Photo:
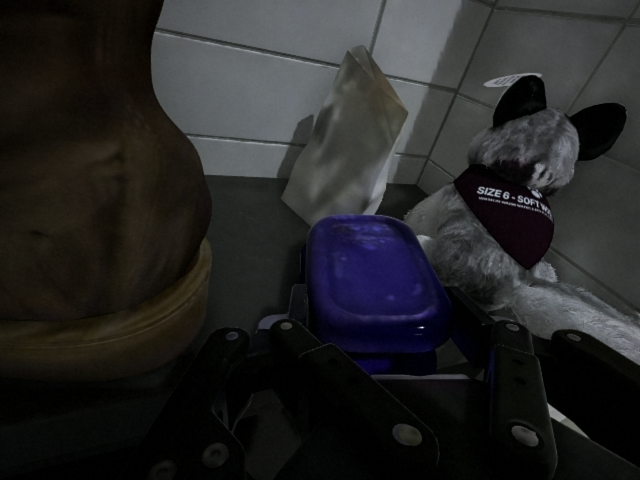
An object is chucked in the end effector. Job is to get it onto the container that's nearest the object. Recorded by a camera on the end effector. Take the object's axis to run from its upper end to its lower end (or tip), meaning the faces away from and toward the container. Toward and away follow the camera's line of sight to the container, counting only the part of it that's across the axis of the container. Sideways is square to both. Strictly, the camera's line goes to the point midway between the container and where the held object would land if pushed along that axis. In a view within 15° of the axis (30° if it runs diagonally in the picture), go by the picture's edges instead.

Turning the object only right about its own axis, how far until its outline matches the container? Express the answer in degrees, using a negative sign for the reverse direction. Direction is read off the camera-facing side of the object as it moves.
+1
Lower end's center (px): (368, 272)
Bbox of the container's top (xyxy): [298, 237, 436, 388]
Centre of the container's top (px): (360, 295)
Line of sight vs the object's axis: 52 degrees
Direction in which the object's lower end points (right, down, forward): [-0.02, 0.84, 0.54]

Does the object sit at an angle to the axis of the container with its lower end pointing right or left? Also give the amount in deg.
Right, 12 degrees

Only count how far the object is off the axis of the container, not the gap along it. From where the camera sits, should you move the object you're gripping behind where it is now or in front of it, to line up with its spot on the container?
In front

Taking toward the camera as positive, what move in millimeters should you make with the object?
4.6 mm
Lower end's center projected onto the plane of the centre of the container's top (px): (360, 290)
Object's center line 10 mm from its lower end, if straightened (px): (373, 259)
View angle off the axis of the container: 48 degrees

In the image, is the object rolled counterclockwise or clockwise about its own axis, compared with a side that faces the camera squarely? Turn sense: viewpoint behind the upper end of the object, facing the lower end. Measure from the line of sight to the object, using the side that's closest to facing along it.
Counterclockwise
